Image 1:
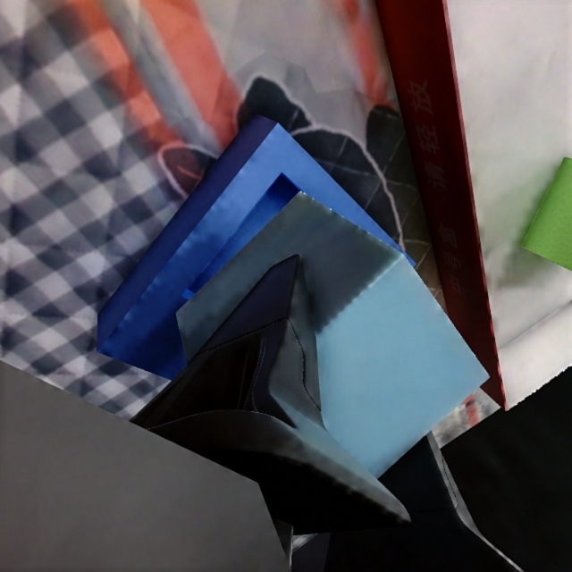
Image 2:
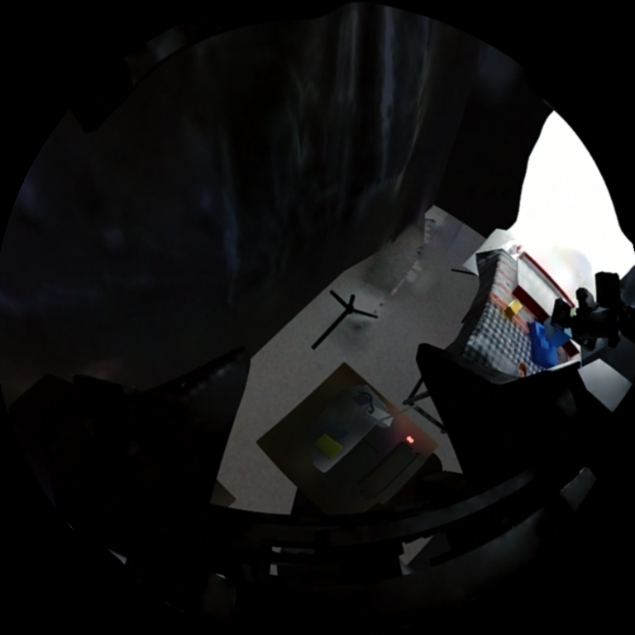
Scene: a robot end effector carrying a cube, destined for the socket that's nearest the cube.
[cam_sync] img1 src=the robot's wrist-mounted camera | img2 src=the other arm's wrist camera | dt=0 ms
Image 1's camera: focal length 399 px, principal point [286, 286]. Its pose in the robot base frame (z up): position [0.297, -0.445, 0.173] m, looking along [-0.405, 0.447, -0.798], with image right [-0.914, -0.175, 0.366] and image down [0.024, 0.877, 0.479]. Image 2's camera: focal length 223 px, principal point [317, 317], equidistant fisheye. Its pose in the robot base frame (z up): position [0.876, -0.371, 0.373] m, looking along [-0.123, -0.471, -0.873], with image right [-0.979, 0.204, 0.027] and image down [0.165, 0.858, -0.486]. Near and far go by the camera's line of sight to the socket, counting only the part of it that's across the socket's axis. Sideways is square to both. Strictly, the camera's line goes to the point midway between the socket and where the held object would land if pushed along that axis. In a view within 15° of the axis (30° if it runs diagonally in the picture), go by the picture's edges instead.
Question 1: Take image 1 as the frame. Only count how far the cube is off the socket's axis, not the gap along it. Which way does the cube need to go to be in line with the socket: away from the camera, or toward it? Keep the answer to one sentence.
It needs to go away from the camera.
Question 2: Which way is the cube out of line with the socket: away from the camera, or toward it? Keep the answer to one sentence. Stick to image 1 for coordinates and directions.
It is out of line toward the camera.
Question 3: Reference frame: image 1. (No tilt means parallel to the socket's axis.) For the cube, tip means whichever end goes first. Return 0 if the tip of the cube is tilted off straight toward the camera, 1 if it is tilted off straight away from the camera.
1
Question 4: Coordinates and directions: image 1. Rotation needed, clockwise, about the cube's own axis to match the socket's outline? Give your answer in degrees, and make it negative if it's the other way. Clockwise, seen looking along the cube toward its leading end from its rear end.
-7
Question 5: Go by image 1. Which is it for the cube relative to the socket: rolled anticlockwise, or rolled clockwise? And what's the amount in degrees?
clockwise, 7°
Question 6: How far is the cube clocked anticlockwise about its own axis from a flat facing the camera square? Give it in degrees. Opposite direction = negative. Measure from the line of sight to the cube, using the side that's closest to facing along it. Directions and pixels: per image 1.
8
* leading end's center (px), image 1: [288, 300]
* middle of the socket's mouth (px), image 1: [283, 273]
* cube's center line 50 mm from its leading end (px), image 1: [350, 382]
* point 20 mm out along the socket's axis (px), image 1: [301, 296]
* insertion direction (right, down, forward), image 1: [-0.37, -0.48, 0.80]
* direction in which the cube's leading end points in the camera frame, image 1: [-0.34, -0.43, 0.84]
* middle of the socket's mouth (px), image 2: [545, 339]
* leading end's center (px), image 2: [550, 335]
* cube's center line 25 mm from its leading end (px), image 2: [556, 330]
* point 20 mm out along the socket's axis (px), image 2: [550, 335]
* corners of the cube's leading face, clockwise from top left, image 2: [543, 322], [555, 330], [557, 348], [545, 340]
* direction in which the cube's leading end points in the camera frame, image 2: [0.02, 0.53, 0.85]
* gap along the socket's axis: 24.9 mm
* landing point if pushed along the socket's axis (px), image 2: [544, 339]
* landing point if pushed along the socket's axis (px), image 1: [267, 271]
